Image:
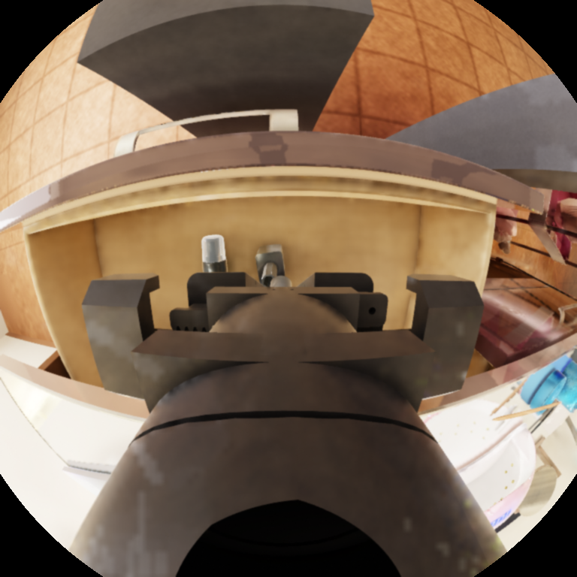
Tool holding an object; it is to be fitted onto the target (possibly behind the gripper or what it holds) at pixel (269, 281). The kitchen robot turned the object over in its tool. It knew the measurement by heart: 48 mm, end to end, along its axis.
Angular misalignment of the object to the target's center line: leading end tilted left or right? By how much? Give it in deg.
Unclear from this view: somewhere between 15° left and 20° right. A closer look or another angle would help.
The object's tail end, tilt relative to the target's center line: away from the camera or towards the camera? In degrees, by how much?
Can't tell exactly from this view: probably between 3° away and 37° away. I'd look again from closer, or from another side.
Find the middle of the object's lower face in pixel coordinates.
(281, 284)
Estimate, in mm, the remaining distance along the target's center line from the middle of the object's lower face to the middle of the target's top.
Can't tell exactly from this far: probably 3 to 24 mm. A closer look would help.
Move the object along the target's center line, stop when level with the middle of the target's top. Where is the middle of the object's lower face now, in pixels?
(280, 281)
